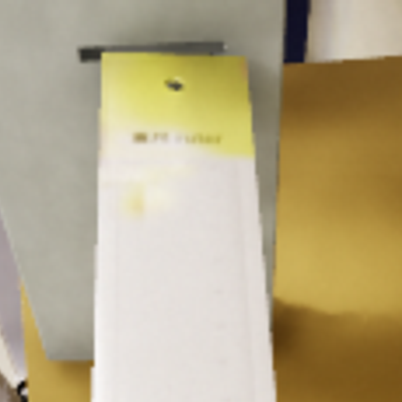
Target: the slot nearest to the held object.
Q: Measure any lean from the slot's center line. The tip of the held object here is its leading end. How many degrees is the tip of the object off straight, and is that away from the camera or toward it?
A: 3.9°, toward the camera
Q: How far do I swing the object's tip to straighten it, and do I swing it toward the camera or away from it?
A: 3.9°, away from the camera
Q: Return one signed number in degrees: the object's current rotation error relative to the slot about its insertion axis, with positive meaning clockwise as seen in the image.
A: 3.4
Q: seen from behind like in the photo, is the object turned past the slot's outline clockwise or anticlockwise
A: clockwise
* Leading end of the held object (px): (174, 56)
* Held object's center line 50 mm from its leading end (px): (178, 187)
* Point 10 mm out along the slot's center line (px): (151, 71)
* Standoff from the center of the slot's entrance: 0.27 cm
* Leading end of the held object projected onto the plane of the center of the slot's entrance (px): (174, 51)
